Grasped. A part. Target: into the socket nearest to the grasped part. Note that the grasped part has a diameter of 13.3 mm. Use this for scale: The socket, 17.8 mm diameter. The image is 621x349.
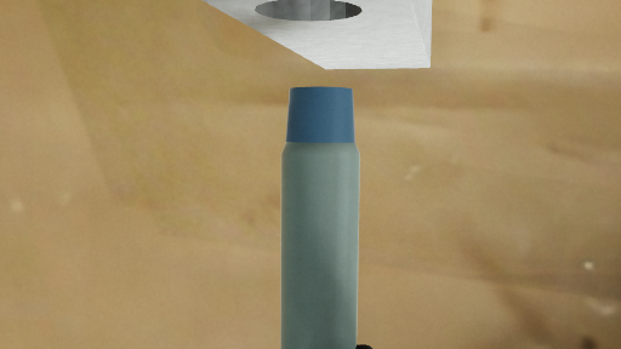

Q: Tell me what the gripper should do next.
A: Move the part 2.3 mm to the left. Then slide it straight in.
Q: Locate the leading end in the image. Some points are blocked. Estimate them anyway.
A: (321, 89)
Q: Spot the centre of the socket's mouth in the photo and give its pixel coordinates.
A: (308, 10)
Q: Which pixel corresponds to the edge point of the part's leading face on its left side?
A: (288, 88)
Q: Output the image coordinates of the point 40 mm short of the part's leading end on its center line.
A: (318, 320)
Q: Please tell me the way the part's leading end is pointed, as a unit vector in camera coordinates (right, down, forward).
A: [0.01, -1.00, -0.07]
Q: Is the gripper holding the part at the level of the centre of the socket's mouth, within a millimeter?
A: No
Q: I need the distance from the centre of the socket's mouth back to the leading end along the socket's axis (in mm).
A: 12.9 mm
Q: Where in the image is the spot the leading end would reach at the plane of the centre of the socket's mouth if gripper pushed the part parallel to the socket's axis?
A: (322, 11)
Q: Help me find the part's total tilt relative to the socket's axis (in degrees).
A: 0°
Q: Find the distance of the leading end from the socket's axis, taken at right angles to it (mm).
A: 2.3 mm
